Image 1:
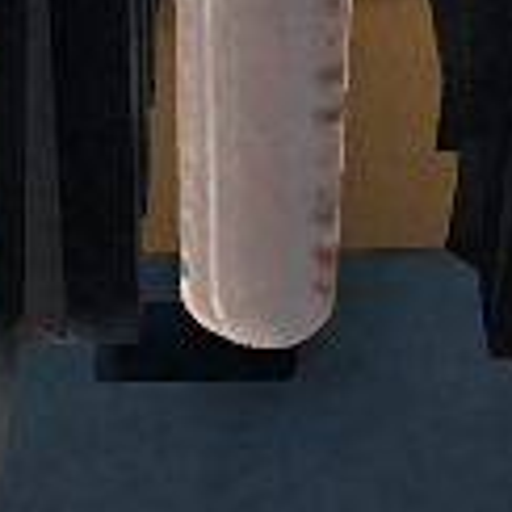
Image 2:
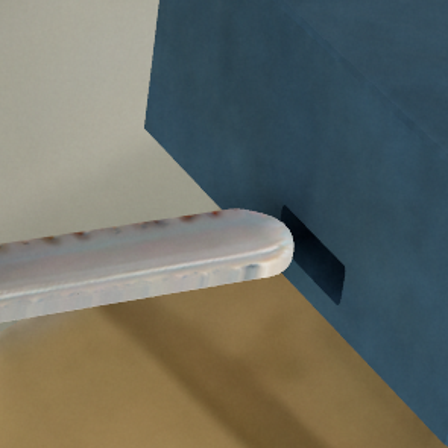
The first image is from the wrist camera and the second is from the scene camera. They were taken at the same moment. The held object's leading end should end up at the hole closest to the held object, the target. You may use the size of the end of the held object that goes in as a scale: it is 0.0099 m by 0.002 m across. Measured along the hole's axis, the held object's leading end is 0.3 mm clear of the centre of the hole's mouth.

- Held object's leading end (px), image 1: [251, 334]
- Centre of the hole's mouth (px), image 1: [196, 340]
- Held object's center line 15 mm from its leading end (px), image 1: [254, 179]
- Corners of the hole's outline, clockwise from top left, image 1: [101, 302], [297, 298], [296, 380], [91, 382]
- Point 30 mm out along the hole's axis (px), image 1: [127, 15]
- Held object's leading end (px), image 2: [290, 238]
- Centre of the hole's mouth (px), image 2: [310, 254]
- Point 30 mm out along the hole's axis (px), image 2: [64, 315]
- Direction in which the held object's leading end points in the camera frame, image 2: [0.84, -0.14, 0.52]
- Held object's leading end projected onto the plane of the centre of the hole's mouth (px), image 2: [293, 237]
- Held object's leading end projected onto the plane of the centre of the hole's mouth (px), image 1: [252, 337]
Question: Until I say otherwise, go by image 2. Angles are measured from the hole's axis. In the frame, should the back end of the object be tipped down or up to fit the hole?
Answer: down
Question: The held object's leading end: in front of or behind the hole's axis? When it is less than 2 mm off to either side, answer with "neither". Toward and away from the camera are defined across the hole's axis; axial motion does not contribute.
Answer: Behind
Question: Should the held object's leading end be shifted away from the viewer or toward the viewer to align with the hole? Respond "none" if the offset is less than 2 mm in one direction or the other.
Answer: Toward
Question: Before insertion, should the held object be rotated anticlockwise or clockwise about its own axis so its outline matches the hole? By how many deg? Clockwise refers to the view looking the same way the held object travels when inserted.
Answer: Anticlockwise, 8°
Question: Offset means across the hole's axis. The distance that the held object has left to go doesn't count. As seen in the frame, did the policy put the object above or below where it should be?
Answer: Above
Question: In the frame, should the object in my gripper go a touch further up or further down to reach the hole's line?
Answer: down
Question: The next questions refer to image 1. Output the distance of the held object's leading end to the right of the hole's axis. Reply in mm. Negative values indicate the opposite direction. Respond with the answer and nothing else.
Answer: 4
